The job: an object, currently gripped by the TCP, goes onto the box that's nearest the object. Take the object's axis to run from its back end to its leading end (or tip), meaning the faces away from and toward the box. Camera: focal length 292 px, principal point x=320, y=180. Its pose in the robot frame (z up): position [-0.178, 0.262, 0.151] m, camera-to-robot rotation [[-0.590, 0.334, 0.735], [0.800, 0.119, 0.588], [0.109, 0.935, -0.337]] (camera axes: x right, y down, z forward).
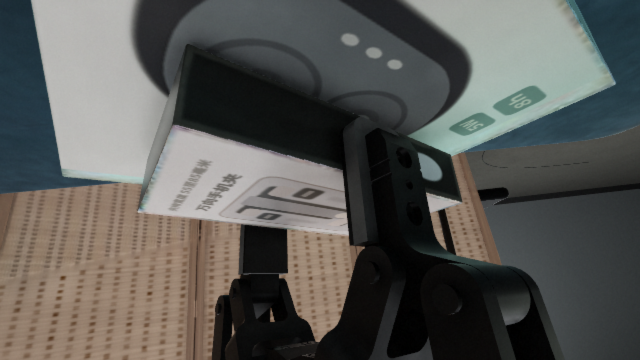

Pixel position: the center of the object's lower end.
x=304, y=157
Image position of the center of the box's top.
x=314, y=134
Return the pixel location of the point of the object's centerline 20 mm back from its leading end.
x=306, y=201
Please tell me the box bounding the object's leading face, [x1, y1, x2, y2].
[144, 41, 452, 200]
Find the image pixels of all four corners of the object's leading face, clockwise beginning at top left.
x=187, y=41, x=452, y=154, x=348, y=200, x=144, y=159
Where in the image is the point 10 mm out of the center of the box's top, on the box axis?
x=317, y=156
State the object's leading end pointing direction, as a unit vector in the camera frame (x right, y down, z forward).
[-0.05, -0.92, 0.38]
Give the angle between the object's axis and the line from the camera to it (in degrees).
63°
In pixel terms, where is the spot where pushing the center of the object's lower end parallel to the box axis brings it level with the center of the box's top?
x=303, y=145
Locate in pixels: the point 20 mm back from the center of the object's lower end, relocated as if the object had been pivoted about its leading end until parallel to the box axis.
x=309, y=201
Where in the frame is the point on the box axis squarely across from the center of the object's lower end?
x=316, y=146
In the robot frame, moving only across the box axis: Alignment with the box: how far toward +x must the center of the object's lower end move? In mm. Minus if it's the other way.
-10.3
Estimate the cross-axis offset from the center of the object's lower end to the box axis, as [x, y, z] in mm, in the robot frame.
[-10.3, -1.2, 0.0]
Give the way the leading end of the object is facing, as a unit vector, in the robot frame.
[0.00, 0.08, -1.00]
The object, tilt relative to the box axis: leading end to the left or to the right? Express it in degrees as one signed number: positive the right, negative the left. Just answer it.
+3
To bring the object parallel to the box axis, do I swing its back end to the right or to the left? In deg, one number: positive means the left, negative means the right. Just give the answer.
-3
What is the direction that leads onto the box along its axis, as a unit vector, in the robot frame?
[0.00, 0.00, -1.00]
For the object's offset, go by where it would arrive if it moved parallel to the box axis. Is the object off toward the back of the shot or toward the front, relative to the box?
Toward the back
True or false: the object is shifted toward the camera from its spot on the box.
False
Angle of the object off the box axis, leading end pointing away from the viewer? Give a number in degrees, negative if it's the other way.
+3
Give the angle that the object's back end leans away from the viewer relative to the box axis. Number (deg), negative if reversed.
-3
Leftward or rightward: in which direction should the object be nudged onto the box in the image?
Rightward
